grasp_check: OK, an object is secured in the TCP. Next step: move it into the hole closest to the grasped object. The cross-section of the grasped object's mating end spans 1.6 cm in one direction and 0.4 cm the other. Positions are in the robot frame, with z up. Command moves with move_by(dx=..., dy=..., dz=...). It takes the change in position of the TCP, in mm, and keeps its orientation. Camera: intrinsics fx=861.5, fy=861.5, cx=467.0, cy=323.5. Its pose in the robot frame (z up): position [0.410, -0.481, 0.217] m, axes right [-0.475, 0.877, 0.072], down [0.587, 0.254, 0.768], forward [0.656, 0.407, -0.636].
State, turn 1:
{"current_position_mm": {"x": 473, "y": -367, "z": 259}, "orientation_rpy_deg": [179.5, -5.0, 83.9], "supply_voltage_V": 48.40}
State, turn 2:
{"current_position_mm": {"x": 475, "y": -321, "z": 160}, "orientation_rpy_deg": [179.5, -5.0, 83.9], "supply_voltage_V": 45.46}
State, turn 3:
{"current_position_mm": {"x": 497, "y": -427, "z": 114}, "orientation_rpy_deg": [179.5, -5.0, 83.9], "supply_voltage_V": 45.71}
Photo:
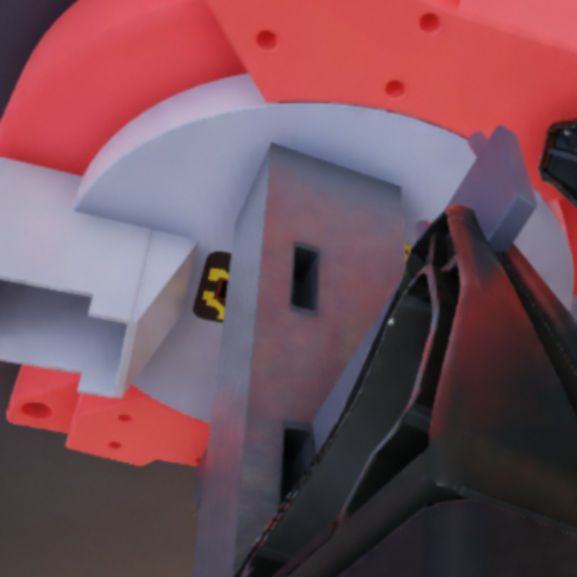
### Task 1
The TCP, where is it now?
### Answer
{"x": 497, "y": -427, "z": 114}

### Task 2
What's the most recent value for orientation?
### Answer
[179.5, -5.0, 83.9]

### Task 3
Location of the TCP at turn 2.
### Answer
{"x": 475, "y": -321, "z": 160}

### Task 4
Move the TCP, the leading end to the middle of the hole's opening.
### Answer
move_by(dx=5, dy=-3, dz=2)

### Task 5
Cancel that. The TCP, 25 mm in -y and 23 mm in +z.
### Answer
move_by(dx=0, dy=-25, dz=23)
